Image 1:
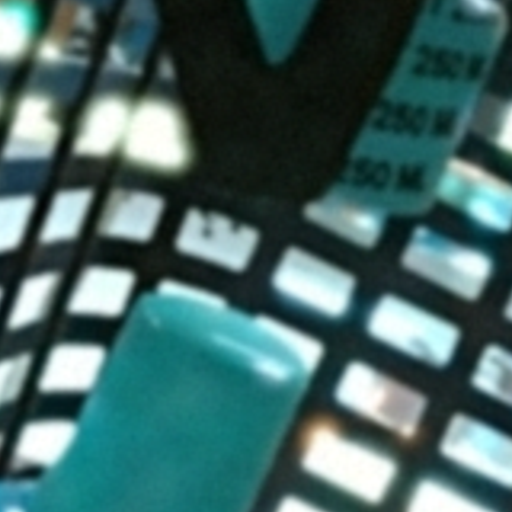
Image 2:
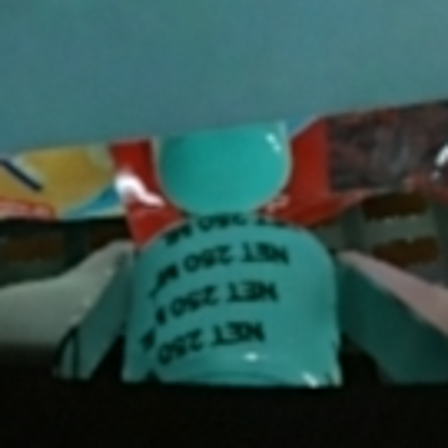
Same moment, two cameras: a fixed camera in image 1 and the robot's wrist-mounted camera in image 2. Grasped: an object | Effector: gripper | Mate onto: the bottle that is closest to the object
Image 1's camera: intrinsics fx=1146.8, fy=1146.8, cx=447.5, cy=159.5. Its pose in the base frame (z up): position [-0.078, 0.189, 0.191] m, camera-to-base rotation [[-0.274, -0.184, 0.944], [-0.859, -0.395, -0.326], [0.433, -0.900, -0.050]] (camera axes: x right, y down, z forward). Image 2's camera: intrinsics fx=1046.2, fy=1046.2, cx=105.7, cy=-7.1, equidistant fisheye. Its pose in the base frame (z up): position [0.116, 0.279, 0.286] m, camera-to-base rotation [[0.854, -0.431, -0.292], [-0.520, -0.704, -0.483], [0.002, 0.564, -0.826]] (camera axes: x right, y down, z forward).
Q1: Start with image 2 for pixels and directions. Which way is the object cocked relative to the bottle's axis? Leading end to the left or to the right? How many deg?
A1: 5.3° right
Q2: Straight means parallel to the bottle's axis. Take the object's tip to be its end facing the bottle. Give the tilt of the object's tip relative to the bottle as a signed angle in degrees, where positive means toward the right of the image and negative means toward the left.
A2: +5.3°
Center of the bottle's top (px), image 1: (228,331)
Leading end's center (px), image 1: (307,163)
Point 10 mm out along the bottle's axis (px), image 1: (261,261)
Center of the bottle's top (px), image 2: (223,173)
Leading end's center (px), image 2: (232,276)
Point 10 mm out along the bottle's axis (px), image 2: (228,213)
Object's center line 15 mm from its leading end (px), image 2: (231,350)
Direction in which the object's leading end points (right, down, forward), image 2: [0.09, -0.56, 0.82]
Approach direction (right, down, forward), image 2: [0.00, -0.56, 0.83]
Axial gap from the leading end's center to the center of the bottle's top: 24.1 mm
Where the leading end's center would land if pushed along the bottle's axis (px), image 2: (220,174)
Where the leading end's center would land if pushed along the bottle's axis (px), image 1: (227,332)
